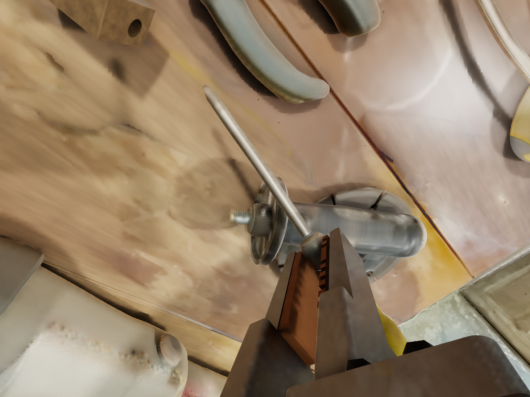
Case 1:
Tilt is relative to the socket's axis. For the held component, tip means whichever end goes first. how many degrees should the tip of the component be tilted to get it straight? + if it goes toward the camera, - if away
+4°
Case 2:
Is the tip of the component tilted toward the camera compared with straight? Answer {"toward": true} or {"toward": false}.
{"toward": false}
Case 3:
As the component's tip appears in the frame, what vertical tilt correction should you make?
Tip tilted down
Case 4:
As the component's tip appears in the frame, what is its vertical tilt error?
Tip tilted up
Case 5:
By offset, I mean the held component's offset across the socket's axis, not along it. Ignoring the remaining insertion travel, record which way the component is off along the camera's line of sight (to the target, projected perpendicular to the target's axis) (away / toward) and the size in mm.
Away, 2 mm
